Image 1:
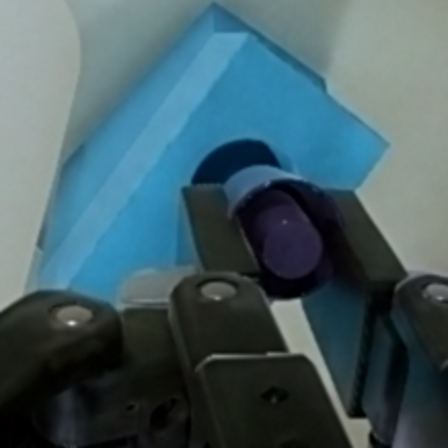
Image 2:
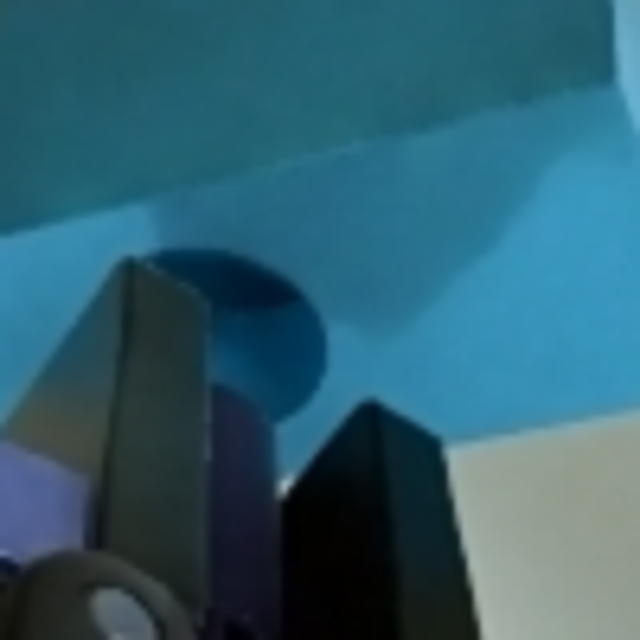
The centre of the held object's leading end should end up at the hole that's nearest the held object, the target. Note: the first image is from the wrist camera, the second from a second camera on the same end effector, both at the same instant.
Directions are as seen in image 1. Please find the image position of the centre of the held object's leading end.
(259, 209)

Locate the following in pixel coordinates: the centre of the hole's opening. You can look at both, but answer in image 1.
(247, 198)

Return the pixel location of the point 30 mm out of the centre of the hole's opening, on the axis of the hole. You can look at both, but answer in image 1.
(285, 228)

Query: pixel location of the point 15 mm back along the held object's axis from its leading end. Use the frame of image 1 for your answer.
(276, 229)

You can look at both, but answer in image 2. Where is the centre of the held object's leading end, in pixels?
(185, 444)

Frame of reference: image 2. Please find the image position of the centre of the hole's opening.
(205, 344)

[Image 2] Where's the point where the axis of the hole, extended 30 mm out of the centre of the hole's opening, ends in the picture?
(143, 621)

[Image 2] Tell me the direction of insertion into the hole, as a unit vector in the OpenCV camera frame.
[0.12, -0.52, 0.85]

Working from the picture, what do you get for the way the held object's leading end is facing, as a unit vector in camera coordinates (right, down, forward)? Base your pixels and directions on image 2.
[0.07, -0.51, 0.86]

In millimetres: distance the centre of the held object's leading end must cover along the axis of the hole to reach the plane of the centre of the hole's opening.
12.0 mm

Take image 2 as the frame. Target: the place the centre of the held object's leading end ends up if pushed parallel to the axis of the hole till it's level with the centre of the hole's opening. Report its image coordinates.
(207, 344)

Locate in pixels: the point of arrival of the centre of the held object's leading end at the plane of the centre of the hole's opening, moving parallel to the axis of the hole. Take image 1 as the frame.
(246, 199)

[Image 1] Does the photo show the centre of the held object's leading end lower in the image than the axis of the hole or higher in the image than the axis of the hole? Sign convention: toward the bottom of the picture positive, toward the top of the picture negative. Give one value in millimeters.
0.1

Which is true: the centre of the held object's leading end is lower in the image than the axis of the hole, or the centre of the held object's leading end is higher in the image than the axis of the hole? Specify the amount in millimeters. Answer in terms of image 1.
0.1 mm lower

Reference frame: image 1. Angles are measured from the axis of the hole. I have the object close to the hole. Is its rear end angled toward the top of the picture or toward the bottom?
Bottom

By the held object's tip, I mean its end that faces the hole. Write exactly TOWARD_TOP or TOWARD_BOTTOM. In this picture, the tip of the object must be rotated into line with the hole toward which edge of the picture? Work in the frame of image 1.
TOWARD_BOTTOM
